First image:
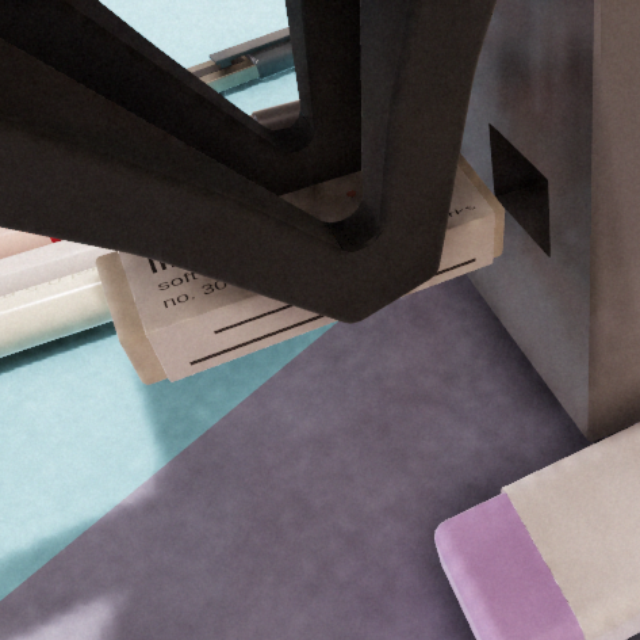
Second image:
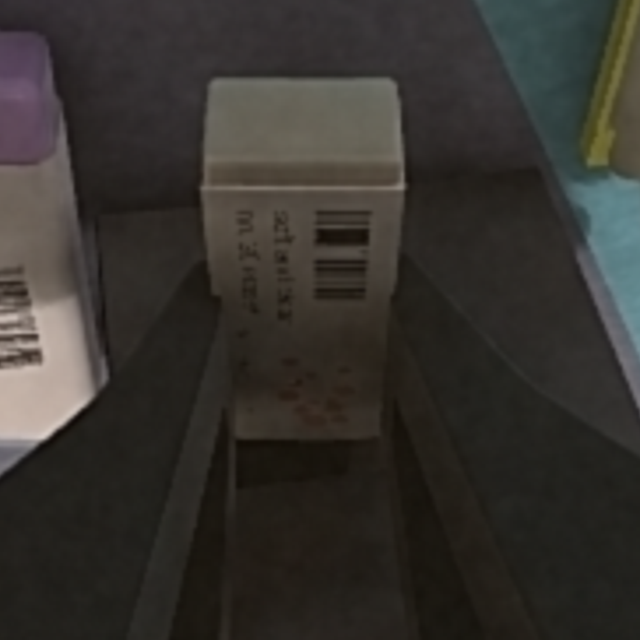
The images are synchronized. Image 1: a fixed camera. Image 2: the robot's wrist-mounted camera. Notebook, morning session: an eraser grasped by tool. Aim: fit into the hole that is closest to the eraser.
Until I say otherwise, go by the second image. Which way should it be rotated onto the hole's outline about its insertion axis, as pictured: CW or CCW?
CCW
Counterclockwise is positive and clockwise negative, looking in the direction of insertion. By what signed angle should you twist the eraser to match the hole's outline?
+11°
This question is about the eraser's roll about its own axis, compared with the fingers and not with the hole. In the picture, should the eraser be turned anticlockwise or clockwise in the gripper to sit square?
anticlockwise
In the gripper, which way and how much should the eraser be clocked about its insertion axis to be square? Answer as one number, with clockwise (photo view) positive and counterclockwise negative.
-2°
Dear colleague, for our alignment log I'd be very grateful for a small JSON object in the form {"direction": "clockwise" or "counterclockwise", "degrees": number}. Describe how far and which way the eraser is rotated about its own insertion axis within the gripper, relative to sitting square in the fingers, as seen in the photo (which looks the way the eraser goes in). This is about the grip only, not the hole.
{"direction": "clockwise", "degrees": 2}
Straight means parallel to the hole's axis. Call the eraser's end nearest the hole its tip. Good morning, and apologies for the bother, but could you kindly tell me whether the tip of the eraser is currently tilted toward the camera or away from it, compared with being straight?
Away
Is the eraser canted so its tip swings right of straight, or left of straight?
Right
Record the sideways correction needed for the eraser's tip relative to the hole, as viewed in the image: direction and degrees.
Left, 3°
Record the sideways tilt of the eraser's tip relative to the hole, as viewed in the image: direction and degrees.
Right, 3°
